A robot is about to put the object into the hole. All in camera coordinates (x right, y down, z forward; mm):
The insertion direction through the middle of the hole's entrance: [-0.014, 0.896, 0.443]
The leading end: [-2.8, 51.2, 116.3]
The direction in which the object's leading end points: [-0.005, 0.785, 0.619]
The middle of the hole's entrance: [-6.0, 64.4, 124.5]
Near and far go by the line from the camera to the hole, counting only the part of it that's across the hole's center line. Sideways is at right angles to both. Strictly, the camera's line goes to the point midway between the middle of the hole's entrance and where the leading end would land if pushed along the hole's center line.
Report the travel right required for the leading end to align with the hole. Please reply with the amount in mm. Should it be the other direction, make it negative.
-2.9

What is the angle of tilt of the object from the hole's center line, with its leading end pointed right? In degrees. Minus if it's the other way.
1

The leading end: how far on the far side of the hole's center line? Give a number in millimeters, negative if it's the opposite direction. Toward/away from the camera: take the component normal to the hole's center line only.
-1.6

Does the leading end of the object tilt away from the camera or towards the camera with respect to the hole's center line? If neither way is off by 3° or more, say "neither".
Away
